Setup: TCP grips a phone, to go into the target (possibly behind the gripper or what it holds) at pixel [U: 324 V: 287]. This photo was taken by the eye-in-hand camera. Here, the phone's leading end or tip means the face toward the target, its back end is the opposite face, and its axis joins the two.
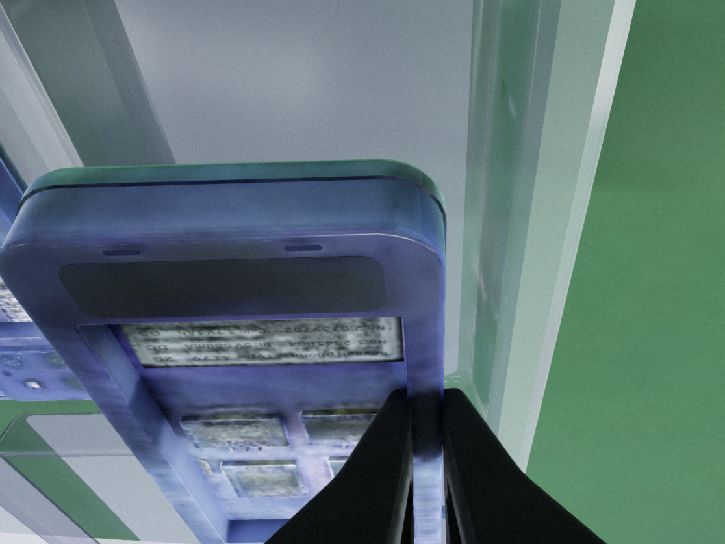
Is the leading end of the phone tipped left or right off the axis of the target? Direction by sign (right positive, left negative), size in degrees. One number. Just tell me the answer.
-1
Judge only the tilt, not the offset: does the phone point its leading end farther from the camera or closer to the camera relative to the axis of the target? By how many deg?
0°
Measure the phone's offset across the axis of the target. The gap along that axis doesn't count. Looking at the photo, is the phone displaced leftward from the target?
No
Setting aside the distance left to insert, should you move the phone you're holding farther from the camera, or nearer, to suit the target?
Farther
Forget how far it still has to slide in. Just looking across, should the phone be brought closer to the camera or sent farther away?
farther away
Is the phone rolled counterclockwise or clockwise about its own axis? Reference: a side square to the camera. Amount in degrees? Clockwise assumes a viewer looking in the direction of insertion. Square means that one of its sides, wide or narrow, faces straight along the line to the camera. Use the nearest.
counterclockwise, 10°
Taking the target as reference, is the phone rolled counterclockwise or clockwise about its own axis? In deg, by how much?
0°
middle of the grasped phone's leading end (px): [315, 415]
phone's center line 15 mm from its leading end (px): [309, 487]
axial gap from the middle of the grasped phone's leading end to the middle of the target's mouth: 34.5 mm
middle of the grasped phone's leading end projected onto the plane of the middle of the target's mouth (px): [328, 284]
